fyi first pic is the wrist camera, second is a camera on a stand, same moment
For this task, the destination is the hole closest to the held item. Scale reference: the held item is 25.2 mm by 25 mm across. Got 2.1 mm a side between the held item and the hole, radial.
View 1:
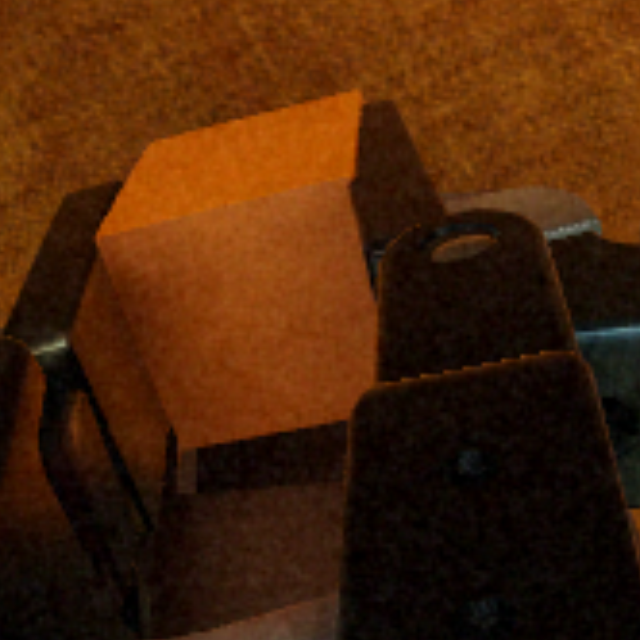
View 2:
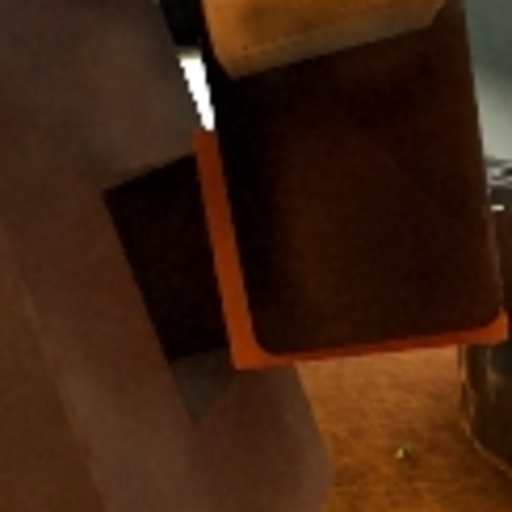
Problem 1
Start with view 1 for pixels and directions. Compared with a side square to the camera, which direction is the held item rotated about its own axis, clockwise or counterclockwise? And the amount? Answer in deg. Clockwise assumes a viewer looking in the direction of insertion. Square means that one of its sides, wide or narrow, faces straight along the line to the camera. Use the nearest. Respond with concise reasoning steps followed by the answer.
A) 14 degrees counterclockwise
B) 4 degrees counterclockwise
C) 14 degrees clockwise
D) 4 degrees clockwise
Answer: Across its leading end, its midline runs from [200, 385] to [415, 340]
Square to the camera, that would run from [198, 399] to [412, 327]
So it's rolled about 14° clockwise
=> C
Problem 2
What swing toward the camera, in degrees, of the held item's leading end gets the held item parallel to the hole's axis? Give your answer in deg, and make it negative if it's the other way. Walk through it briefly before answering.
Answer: If it were straight, the held item would be seen about 50° from end-on
It's seen about 60° from end-on
Its back end leans 60 - 50 = 10° away from the camera, so its leading end points toward the camera
=> -10
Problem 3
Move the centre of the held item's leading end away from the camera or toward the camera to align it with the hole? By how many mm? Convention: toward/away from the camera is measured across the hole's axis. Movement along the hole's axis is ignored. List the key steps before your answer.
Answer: View 1: leading end at [305, 363], hole at [304, 391]
View 2: leading end at [229, 244], hole at [194, 270]
Let g be the gap along the axis, d the offset away from view 1's camera, and s the offset to the right in view 1
s ≈ 0.3 mm
In view 1 it looks 3.1 mm out along the axis: 0.74 g + 0.67 d = 3.1
In view 2 it looks -1.8 mm across the axis (down is positive): 0.99 d + 0.12 s = -1.8
Solving: g = 5.9 mm, d = -1.9 mm
=> away, 1.9 mm
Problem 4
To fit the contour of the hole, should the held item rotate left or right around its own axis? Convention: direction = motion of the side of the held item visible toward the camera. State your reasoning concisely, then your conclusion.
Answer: Across its leading end, its midline runs from [200, 385] to [415, 340]
Matched to the hole, that would run from [198, 391] to [415, 334]
So it's rolled about 6° left
=> right
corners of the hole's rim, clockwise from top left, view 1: [182, 323], [412, 304], [451, 470], [176, 495]
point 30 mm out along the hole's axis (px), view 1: [288, 164]
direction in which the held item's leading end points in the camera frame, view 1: [0.25, 0.85, 0.47]
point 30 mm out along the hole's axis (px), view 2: [449, 191]
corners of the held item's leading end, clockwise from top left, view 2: [191, 131], [226, 150], [257, 326], [234, 370]
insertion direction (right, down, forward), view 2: [-0.80, 0.28, 0.54]
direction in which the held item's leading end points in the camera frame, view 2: [-0.93, 0.16, 0.33]
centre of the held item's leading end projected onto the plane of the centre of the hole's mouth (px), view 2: [188, 257]
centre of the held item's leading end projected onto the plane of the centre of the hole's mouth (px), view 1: [308, 401]
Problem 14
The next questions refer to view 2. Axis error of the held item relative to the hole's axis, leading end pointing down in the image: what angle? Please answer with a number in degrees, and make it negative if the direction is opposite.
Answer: -8
